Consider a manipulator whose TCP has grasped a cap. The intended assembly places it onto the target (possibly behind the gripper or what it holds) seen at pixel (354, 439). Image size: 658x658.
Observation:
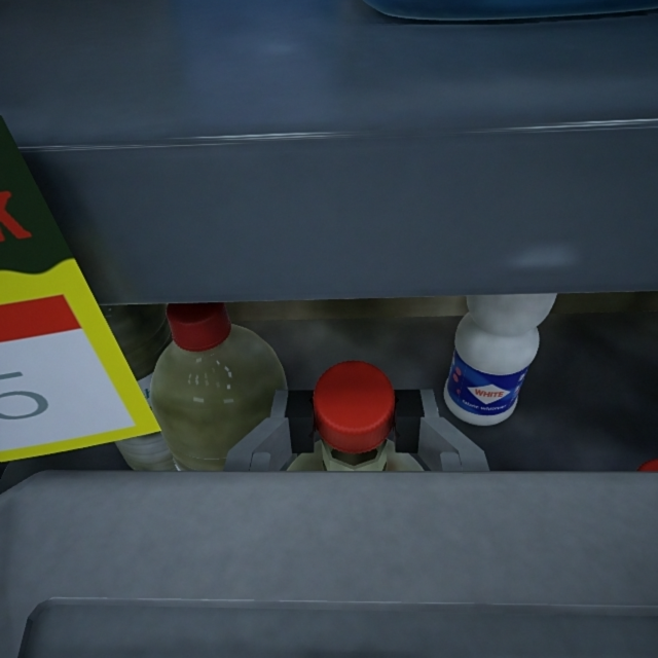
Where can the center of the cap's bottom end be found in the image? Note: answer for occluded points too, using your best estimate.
(353, 415)
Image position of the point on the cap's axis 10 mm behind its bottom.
(353, 404)
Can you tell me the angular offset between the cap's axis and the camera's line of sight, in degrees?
22.6
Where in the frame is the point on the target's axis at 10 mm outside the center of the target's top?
(354, 424)
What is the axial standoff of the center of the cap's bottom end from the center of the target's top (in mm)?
7
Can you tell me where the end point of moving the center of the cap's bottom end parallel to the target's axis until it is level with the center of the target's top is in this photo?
(354, 425)
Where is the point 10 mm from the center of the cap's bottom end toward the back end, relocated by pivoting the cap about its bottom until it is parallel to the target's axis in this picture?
(353, 399)
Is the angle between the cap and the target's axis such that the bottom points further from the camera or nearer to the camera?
further
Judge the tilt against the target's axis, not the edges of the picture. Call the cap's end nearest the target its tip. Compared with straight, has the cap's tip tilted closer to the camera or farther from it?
Farther from the camera.
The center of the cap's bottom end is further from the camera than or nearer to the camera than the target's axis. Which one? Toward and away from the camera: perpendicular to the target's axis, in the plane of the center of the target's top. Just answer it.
further
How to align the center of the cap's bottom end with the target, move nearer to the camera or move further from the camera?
nearer
